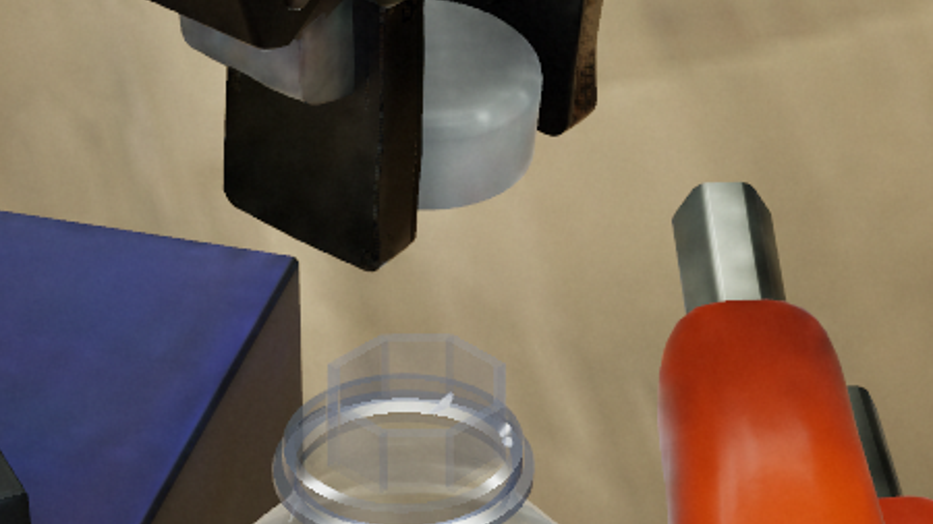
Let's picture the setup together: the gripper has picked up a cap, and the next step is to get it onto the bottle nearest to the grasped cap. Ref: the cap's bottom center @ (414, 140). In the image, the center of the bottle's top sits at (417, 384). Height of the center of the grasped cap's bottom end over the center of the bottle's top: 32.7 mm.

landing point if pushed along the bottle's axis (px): (415, 385)

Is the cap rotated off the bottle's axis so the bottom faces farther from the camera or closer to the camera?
farther

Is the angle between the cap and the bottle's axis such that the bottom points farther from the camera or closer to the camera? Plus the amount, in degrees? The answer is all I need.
farther, 3°
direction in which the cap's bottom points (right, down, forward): [-0.07, 0.83, 0.56]

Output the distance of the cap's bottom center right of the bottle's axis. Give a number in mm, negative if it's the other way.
0

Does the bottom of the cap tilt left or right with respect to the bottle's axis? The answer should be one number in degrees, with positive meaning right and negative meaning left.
-3

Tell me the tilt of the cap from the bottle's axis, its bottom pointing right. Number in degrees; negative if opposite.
-3
